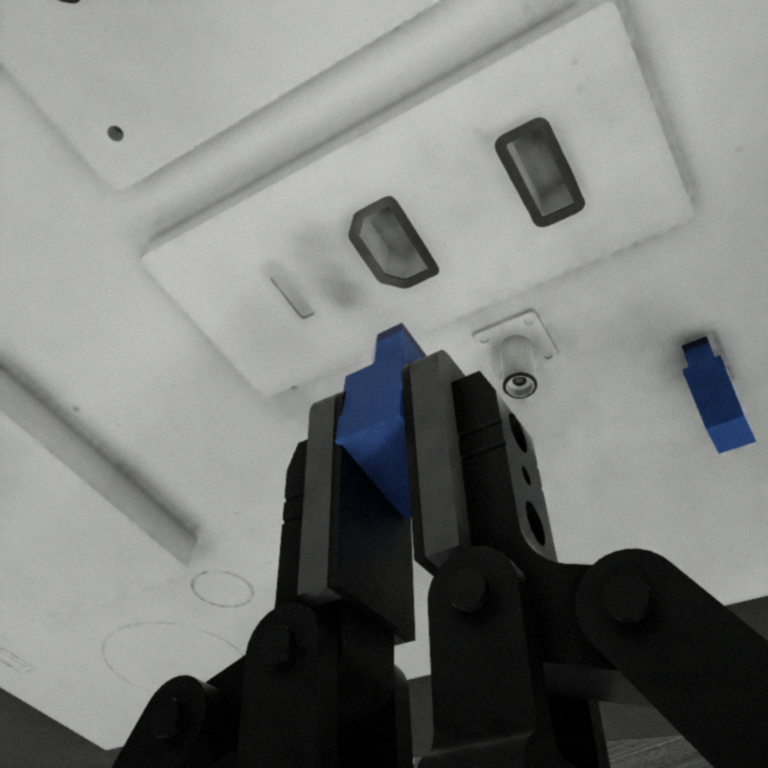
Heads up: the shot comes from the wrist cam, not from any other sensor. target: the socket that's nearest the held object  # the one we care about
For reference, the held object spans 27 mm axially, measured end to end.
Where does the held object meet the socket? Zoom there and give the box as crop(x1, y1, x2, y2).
crop(190, 170, 630, 610)
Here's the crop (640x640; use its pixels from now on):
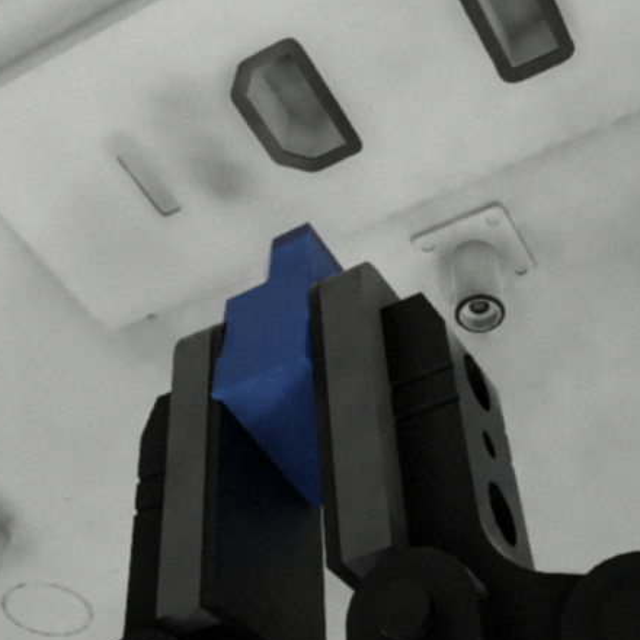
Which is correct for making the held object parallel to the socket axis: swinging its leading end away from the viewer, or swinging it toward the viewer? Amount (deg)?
toward, 1°
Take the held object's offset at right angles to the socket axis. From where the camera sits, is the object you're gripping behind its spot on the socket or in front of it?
In front
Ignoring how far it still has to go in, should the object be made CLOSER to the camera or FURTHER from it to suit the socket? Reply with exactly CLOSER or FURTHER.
FURTHER
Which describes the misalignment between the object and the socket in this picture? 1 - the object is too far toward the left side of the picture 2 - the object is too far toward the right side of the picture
2
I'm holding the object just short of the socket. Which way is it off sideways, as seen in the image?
Right.
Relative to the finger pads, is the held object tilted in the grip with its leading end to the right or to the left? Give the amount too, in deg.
0°
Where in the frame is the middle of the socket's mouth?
x=291, y=112
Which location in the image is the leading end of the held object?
x=318, y=282
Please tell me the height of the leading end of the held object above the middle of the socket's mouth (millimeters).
42.9 mm
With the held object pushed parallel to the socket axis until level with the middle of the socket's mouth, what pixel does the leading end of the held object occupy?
x=330, y=106
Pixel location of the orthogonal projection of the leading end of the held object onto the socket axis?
x=271, y=289
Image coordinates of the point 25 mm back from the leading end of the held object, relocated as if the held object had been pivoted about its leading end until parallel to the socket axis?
x=309, y=427
